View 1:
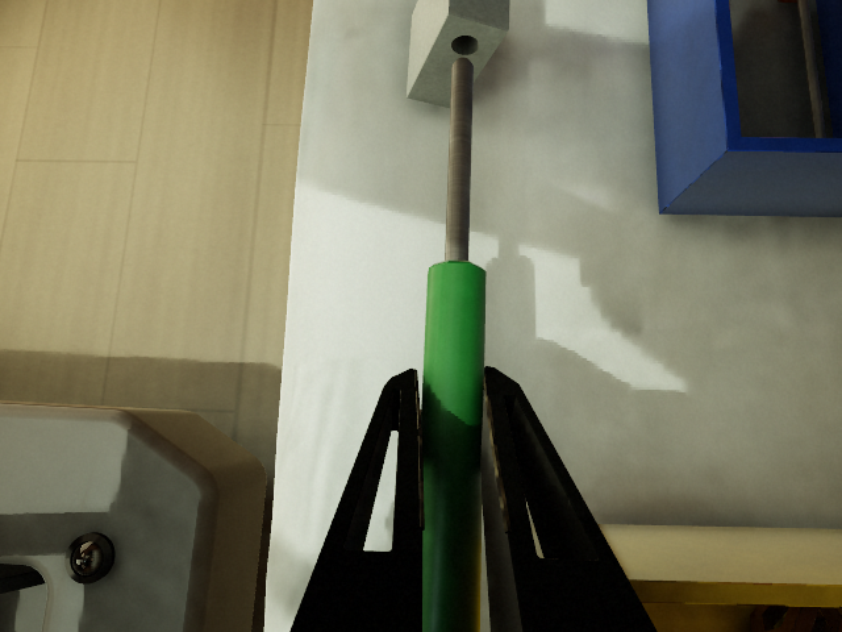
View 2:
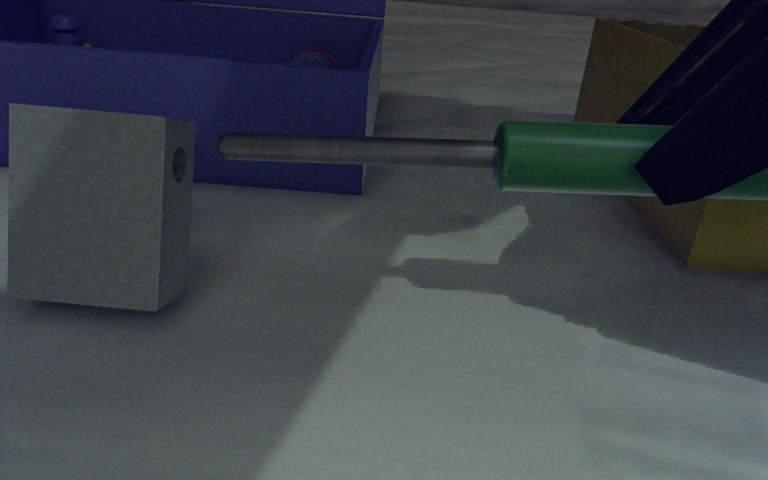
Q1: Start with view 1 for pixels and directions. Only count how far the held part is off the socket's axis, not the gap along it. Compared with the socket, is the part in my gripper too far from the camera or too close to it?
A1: It's too close to the camera.
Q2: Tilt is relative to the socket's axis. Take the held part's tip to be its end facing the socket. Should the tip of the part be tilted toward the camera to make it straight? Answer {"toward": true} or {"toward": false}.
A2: {"toward": true}
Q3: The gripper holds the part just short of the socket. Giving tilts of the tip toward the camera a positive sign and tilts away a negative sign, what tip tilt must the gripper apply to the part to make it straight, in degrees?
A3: +2.9°
